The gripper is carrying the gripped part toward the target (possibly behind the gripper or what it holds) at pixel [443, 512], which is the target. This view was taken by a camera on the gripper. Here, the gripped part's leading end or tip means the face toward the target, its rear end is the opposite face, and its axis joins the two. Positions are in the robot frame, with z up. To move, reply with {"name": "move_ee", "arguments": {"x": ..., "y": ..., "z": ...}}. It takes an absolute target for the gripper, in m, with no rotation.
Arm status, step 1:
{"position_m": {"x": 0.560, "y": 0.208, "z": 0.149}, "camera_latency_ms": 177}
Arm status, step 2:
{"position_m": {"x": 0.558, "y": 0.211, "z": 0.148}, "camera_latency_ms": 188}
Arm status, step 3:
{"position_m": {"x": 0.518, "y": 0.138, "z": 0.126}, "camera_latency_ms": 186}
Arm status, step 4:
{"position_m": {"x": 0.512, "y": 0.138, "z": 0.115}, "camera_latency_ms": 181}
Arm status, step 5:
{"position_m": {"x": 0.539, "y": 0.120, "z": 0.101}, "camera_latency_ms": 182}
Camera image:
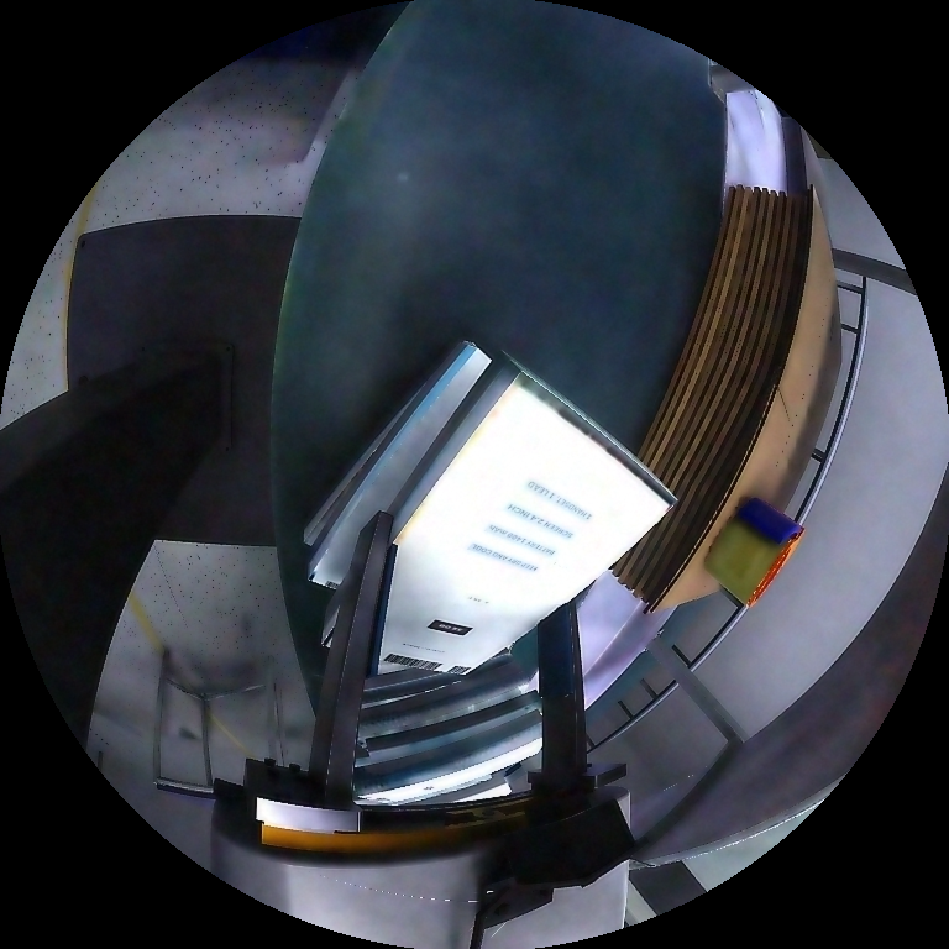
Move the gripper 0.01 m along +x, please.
{"name": "move_ee", "arguments": {"x": 0.549, "y": 0.120, "z": 0.101}}
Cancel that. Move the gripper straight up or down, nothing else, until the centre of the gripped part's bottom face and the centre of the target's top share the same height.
{"name": "move_ee", "arguments": {"x": 0.539, "y": 0.120, "z": 0.062}}
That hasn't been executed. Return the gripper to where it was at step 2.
{"name": "move_ee", "arguments": {"x": 0.558, "y": 0.211, "z": 0.148}}
